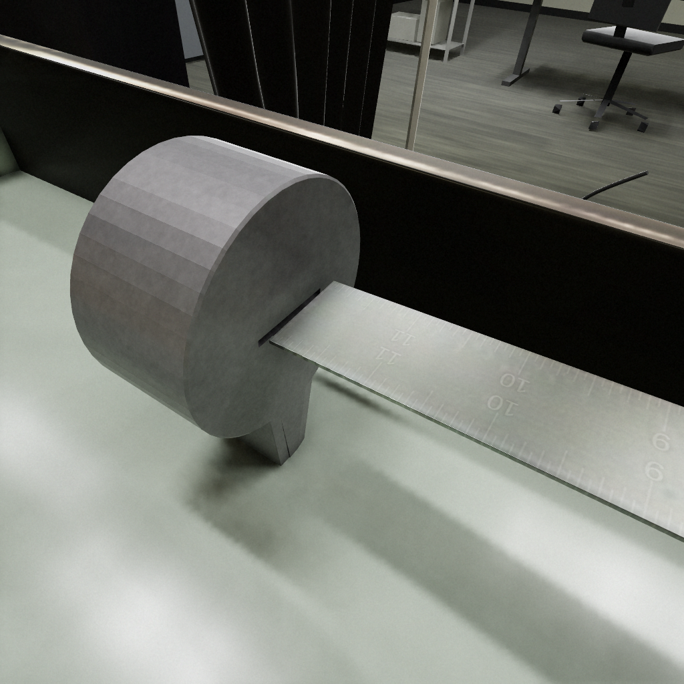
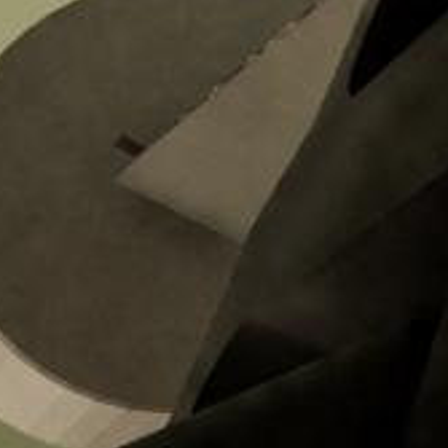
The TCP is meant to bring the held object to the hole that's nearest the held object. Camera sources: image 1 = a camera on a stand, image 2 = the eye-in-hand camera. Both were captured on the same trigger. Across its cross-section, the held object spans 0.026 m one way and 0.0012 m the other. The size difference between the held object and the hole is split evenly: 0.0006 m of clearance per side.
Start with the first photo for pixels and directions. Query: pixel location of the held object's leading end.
(303,309)
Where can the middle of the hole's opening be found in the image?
(291,315)
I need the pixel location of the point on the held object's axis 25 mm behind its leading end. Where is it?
(390,346)
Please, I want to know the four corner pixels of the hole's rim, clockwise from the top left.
(258,341), (320,287), (320,294), (258,347)
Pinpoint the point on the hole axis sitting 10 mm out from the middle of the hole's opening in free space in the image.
(322,330)
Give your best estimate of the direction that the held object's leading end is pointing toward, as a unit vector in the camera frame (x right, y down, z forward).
[-0.82, -0.35, 0.46]
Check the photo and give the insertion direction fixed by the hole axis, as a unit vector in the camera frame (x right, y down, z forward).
[-0.85, -0.40, 0.35]
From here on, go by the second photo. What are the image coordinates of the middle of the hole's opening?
(190,184)
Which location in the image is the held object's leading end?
(189,213)
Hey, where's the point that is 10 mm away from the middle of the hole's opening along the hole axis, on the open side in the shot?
(205,166)
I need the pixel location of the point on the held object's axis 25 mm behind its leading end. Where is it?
(226,188)
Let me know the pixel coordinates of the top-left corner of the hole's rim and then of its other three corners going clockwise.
(122,133), (266,222), (258,233), (113,145)
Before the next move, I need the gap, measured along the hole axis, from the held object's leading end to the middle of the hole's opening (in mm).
5.4 mm
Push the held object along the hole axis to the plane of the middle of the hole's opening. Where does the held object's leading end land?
(180,222)
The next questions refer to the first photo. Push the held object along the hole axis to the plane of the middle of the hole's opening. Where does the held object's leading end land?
(285,301)
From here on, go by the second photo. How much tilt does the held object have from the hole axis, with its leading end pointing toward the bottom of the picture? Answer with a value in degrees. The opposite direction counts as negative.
-7
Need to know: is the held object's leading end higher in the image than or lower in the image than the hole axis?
lower
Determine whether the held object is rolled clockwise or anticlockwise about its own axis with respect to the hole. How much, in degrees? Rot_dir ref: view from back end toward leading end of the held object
anticlockwise, 6 degrees
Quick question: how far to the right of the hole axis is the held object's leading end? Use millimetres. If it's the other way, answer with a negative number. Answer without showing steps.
-0.3
